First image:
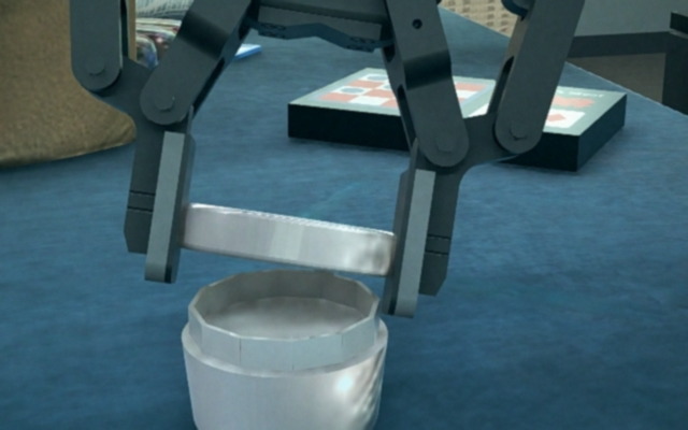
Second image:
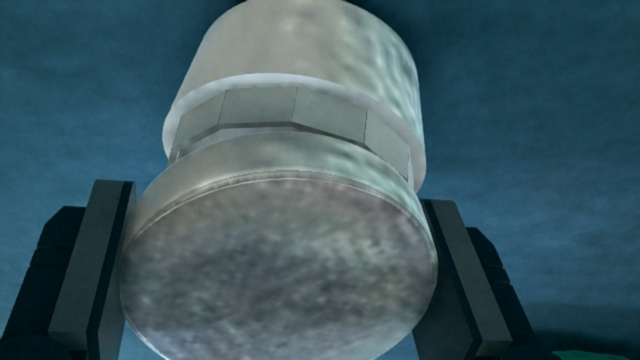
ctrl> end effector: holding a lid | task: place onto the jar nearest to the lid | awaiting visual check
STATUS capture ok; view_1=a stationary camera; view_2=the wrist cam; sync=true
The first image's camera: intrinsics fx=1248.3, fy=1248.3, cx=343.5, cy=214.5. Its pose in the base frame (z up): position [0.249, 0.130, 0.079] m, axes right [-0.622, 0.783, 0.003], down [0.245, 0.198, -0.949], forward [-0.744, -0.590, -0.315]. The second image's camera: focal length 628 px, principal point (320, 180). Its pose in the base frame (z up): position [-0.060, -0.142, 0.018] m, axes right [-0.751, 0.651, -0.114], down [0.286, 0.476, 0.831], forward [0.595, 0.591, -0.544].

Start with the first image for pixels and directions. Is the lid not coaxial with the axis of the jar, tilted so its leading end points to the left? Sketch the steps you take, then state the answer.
Leading end at (284, 262)
10 mm back along its center line: (289, 224)
If it were straight, that would be at (283, 225)
The difference has a component of 6.1 px to the right
At about 3.88 px/mm, that's 6.1 / 3.88 = 1.6 mm
Its rear end leans asin(1.6 / 10) = 9° that way, so its leading end points to the left
=> Yes
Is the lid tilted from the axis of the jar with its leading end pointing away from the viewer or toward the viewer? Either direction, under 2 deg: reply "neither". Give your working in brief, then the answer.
If it were straight, the lid would be seen about 69° from end-on
It's seen about 89° from end-on
Its rear end leans 89 - 69 = 20° away from the viewer, so its leading end points toward the viewer
=> Toward
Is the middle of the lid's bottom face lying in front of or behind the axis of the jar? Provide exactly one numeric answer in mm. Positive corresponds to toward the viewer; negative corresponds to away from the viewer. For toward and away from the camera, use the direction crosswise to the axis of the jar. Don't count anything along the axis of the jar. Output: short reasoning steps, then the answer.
The first image: leading end at (284, 262), jar at (285, 302)
The second image: leading end at (278, 250), jar at (287, 199)
Let g be the gap along the axis, d the offset away from the first image's camera, and s the offset to the right in the first image
s ≈ -0.1 mm
In the first image it looks 10.4 mm out along the axis: 0.92 g + 0.38 d = 10.4
In the second image it looks 9.8 mm out along the axis: 0.86 g - 0.51 d = 9.8
Solving: g = 11.3 mm, d = -0.1 mm
=> 0.1
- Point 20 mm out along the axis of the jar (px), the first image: (284, 230)
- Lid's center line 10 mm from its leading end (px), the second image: (281, 290)
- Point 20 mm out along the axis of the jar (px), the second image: (272, 292)
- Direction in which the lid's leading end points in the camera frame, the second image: [-0.09, -0.63, 0.77]
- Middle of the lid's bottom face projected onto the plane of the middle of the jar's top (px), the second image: (287, 199)
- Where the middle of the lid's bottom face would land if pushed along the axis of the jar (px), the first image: (284, 302)
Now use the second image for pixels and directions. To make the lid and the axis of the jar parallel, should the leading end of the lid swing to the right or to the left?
Right
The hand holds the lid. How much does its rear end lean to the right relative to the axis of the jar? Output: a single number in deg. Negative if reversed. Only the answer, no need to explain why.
9
